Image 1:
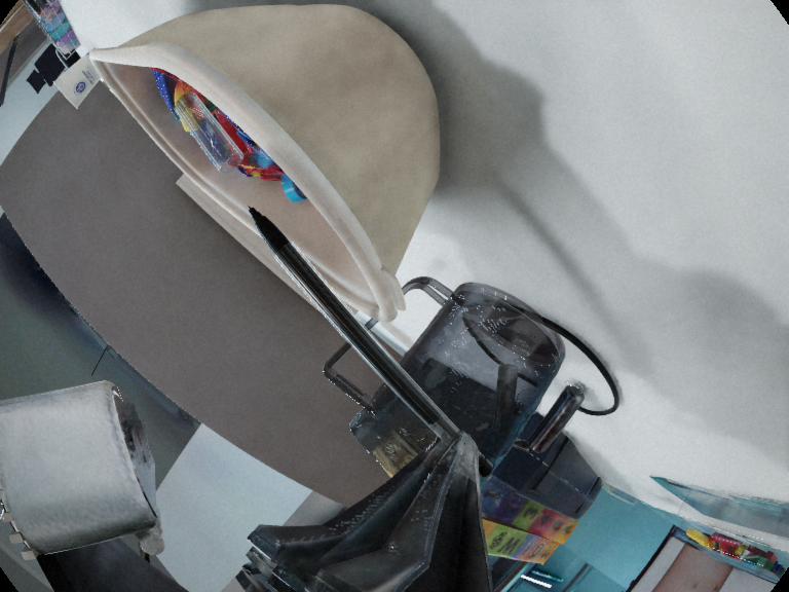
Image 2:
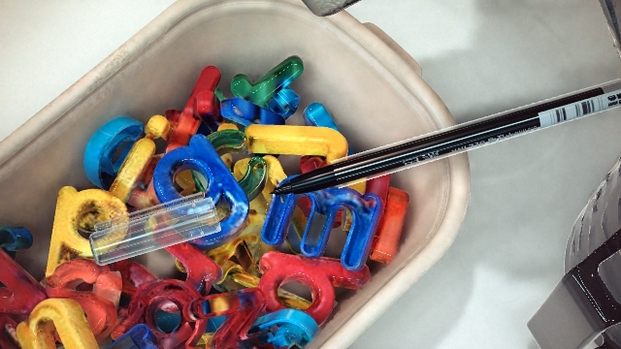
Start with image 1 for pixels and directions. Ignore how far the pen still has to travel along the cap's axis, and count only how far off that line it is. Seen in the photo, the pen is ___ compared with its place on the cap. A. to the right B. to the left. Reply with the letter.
B

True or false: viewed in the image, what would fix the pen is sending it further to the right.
True
